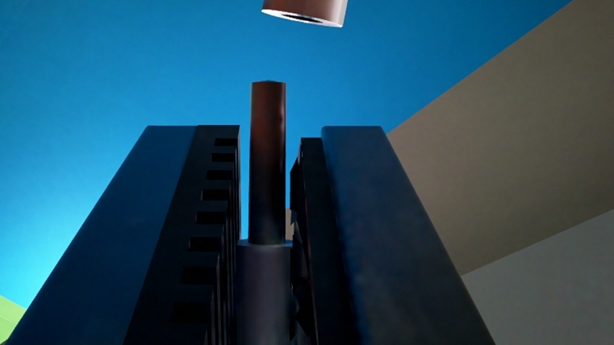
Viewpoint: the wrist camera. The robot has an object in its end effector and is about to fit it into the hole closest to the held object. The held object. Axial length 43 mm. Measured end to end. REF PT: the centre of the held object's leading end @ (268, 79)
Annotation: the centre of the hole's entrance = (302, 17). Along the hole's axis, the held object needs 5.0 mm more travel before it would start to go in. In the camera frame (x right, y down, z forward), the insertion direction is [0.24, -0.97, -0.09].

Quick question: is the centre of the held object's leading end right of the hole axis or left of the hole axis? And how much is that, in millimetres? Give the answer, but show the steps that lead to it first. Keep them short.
Leading end at (268, 79), hole at (302, 17)
Gap along the axis ≈ 5.0 mm
Pushed straight in, it lands at (281, 25)
Its miss has a component of 17.8 px left
Scale that way ≈ 11.93 px/mm
Offset = 17.8 / 11.93 = 1.5 mm
Final answer: Left, 1.5 mm

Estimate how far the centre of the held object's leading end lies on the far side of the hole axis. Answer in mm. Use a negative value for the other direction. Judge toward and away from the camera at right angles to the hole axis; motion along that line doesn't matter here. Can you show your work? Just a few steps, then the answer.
Leading end at (268, 79), hole at (302, 17)
Gap along the axis ≈ 5.0 mm
Pushed straight in, it lands at (281, 25)
Its miss has a component of 12.7 px farther from the camera
Scale that way ≈ 1.38 px/mm
Offset = 12.7 / 1.38 = 9.2 mm
Final answer: +9.2
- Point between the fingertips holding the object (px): (263, 239)
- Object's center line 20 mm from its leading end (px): (266, 299)
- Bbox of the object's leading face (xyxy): [250, 78, 286, 81]
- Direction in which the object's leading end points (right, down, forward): [0.01, -1.00, -0.02]
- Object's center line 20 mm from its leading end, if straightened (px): (217, 289)
